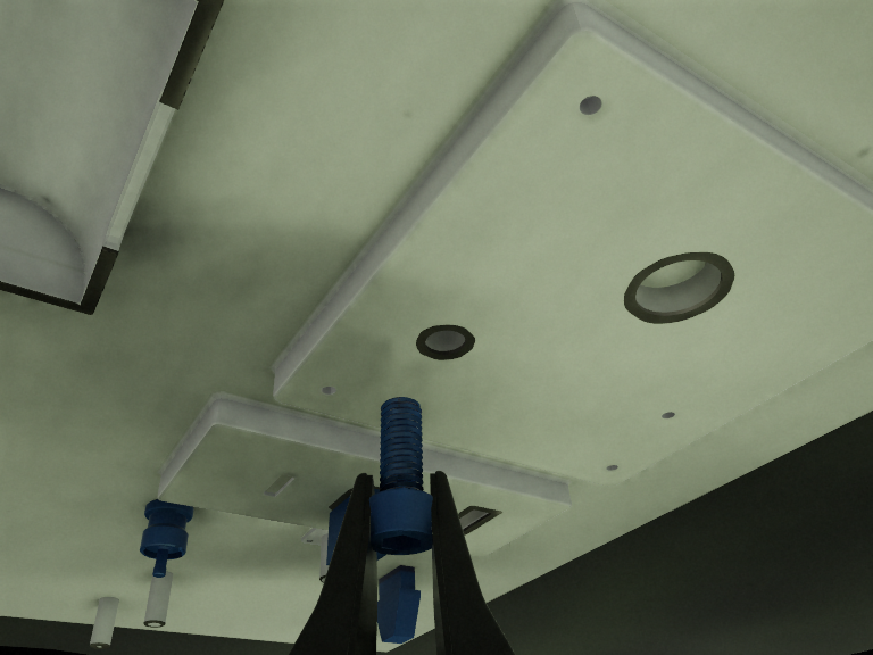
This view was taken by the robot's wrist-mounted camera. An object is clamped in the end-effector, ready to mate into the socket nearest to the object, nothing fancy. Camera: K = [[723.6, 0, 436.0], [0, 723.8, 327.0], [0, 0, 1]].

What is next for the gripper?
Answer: Move the object 10 mm right. Then slide it straight in.
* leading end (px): (401, 407)
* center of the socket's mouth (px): (445, 342)
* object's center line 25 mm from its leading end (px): (401, 526)
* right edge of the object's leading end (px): (421, 406)
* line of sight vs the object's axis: 60 degrees
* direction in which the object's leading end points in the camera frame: [-0.03, -0.80, 0.59]
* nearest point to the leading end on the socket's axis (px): (450, 403)
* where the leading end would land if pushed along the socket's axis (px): (399, 346)
